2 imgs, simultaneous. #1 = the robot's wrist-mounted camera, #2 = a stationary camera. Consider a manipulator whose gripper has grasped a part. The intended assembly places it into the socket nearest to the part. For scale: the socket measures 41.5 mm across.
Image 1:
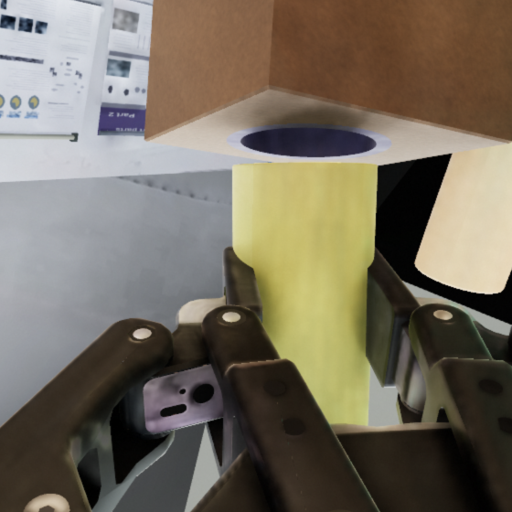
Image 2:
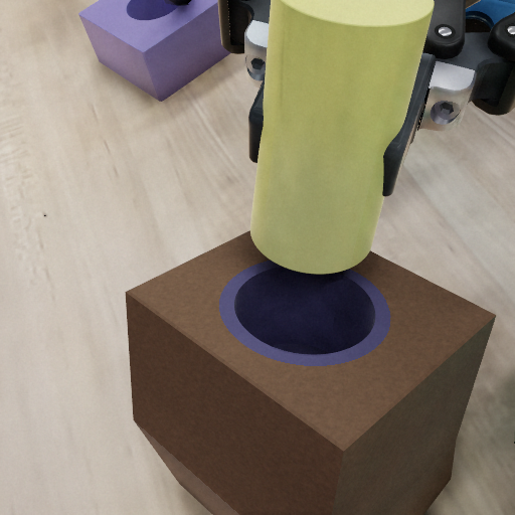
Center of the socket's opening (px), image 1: (307, 144)
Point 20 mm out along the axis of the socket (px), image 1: (303, 209)
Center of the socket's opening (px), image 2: (305, 306)
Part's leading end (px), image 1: (302, 165)
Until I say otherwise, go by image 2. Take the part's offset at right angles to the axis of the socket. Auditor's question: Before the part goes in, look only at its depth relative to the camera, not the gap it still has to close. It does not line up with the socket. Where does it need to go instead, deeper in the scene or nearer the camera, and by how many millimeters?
Nearer the camera, 23.7 mm
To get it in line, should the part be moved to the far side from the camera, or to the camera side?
To the camera side, 23.7 mm.
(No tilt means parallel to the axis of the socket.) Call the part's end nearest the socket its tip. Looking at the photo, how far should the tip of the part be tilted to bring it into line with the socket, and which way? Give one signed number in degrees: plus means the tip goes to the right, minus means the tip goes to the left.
2.2°
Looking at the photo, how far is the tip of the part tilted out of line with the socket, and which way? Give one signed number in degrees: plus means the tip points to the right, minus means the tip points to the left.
-2.2°
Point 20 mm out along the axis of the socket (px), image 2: (312, 248)
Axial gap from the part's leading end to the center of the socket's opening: 10.7 mm
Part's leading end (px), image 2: (311, 232)
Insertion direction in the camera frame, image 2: [-0.06, 0.83, 0.56]
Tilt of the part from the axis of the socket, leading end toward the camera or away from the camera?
Away
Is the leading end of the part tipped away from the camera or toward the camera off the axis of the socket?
Away
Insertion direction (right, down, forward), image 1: [0.06, -1.00, 0.01]
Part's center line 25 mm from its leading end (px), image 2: (322, 165)
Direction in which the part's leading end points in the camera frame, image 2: [-0.08, 0.74, 0.67]
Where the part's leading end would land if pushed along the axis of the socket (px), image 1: (305, 125)
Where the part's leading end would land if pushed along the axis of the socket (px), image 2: (307, 260)
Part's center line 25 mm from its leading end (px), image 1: (300, 258)
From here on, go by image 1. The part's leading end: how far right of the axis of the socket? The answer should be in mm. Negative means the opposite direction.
-0.8
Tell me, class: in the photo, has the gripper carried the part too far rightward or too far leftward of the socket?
It has carried it too far leftward.
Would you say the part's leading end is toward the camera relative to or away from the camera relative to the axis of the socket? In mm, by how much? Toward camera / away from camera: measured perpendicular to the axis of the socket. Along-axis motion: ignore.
Toward, 23.7 mm
